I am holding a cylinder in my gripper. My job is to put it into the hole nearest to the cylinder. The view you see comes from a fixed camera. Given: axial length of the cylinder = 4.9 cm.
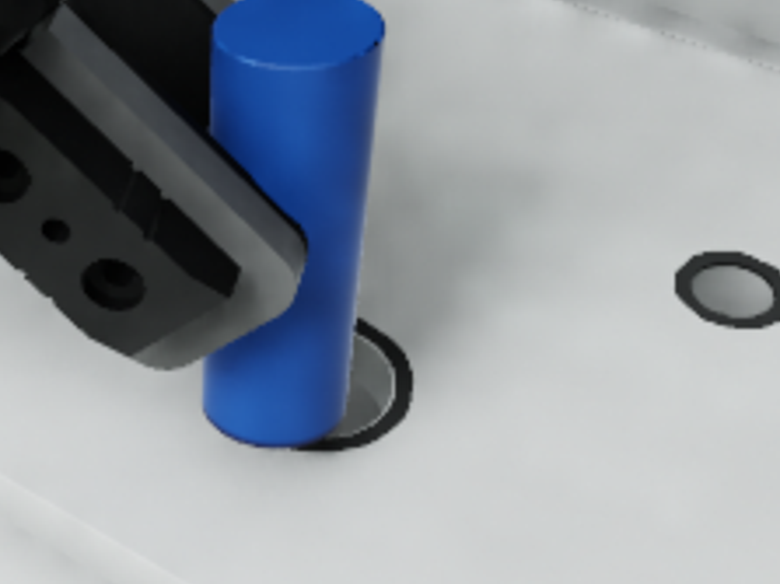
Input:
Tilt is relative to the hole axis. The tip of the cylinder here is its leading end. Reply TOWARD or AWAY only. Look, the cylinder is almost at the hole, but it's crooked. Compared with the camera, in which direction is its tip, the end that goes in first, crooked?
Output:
TOWARD
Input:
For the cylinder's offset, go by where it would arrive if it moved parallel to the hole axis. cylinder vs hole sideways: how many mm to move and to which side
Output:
4.6 mm, right
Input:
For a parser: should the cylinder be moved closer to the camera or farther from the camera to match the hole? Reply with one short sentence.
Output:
It should be moved farther from the camera.
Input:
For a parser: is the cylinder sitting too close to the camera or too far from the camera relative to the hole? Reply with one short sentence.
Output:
It is too close to the camera.
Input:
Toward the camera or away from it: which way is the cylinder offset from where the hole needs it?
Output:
Toward
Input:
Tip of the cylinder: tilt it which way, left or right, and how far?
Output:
2° to the left
